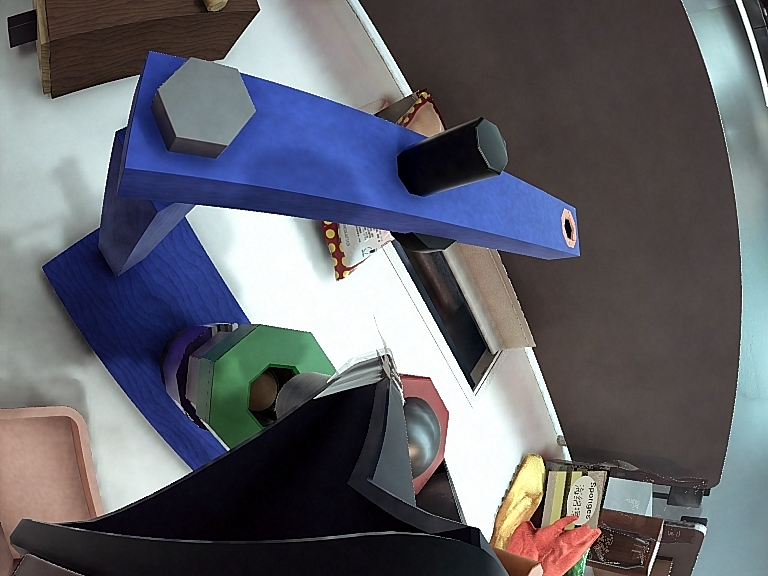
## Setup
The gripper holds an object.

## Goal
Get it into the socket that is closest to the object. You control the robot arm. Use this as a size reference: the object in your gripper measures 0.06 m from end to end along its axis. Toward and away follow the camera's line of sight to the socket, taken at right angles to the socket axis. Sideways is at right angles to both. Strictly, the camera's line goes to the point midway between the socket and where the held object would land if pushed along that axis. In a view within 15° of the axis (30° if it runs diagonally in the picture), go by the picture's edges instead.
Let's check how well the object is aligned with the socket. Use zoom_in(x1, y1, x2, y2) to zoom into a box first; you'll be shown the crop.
zoom_in(140, 190, 440, 490)
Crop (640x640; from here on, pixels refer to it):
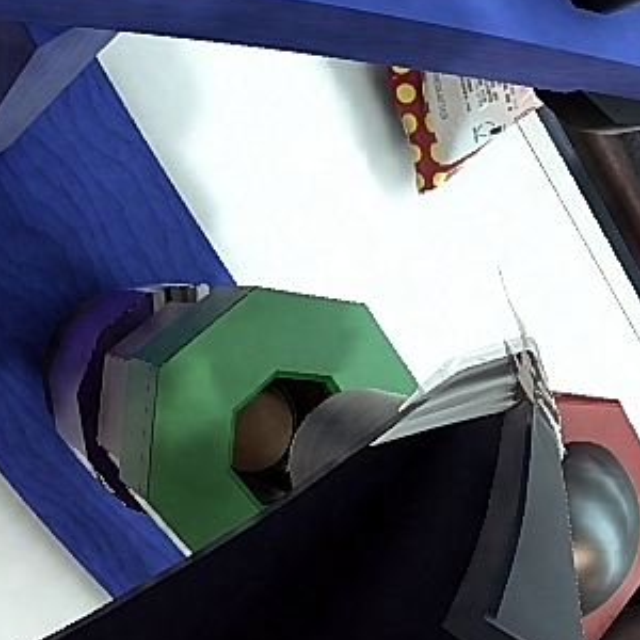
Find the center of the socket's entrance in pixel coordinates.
(296, 444)
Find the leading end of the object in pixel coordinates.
(344, 458)
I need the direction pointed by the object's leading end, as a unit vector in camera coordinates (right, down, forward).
[-0.66, 0.06, 0.75]
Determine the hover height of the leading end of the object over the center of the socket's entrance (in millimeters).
33
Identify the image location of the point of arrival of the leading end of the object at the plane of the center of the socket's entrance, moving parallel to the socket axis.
(262, 428)
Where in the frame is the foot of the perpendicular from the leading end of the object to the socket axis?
(382, 475)
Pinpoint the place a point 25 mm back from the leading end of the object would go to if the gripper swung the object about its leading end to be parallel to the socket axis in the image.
(433, 488)
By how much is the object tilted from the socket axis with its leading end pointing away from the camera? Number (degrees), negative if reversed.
0
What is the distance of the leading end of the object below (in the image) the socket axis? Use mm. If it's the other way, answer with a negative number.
-1
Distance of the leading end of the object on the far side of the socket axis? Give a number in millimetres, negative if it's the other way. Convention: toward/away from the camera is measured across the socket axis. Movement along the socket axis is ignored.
-8
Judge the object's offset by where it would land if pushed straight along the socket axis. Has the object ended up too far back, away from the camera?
No
